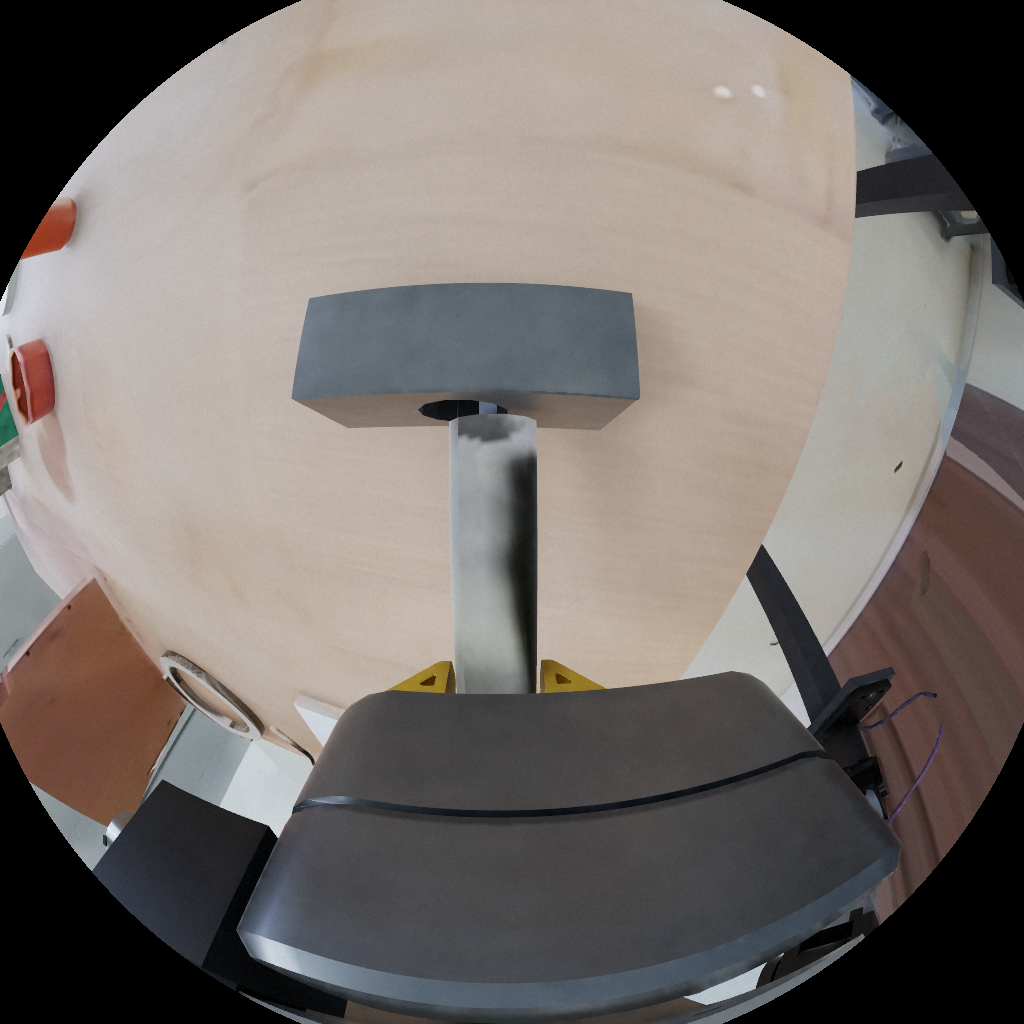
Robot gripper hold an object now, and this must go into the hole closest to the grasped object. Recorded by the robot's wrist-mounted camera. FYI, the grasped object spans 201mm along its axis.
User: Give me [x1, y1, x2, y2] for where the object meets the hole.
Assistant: [250, 380, 720, 850]
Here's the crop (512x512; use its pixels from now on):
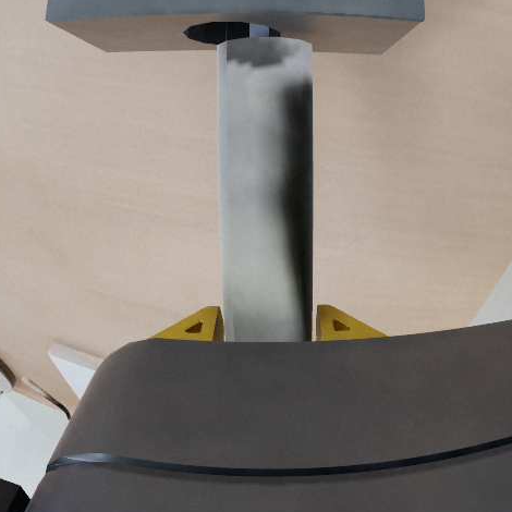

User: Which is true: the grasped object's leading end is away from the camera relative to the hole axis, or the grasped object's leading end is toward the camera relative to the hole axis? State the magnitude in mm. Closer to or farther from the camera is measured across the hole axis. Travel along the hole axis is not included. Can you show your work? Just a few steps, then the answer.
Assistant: Leading end at [264, 45], hole at [232, 35]
Gap along the axis ≈ 4.1 mm
Pushed straight in, it lands at [265, 32]
Its miss has a component of 3.9 px toward the camera
Scale that way ≈ 0.88 px/mm
Offset = 3.9 / 0.88 = 4.4 mm
Final answer: 4.4 mm toward

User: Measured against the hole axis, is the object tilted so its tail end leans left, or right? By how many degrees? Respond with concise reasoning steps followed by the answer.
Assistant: Leading end at [264, 45]
50 mm back along its center line: [263, 222]
If it were straight, that would be at [260, 223]
The difference has a component of 2.9 px right
At about 3.54 px/mm, that's 2.9 / 3.54 = 0.8 mm
Its tail end leans asin(0.8 / 50) = 1° that way, so its leading end points left
Final answer: 1° right

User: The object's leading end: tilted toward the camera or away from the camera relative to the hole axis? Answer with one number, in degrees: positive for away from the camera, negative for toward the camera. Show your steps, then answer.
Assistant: Leading end at [264, 45]
50 mm back along its center line: [263, 222]
If it were straight, that would be at [260, 223]
The difference has a component of 1.2 px away from the camera
At about 0.71 px/mm, that's 1.2 / 0.71 = 1.7 mm
Its tail end leans asin(1.7 / 50) = 2° that way, so its leading end points toward the camera
Final answer: -2

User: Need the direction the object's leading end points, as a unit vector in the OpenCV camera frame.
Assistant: [0.01, -1.00, -0.04]

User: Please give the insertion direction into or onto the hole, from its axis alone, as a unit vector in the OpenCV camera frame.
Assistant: [0.02, -1.00, -0.01]

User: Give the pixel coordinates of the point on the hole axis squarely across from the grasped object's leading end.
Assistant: [231, 48]
